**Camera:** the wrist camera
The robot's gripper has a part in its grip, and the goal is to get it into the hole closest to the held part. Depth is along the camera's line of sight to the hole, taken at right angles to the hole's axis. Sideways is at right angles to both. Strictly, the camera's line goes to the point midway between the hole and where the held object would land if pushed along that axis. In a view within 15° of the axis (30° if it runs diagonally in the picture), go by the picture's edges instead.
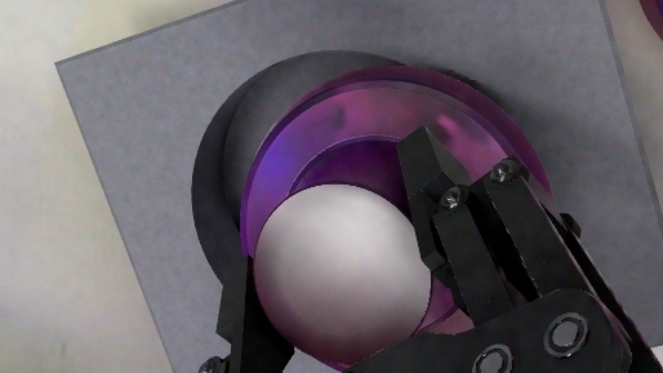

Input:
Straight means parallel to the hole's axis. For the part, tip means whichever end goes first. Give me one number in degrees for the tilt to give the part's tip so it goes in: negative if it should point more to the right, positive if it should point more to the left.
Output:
+8.9°
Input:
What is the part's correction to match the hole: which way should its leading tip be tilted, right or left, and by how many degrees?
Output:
Left, 8.9 degrees
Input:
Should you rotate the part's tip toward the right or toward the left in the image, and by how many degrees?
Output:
Toward the left, 8.9°
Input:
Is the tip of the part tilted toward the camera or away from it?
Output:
away
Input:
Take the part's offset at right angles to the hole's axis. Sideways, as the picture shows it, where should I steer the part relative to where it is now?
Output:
Further left
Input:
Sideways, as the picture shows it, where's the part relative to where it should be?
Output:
Too far right
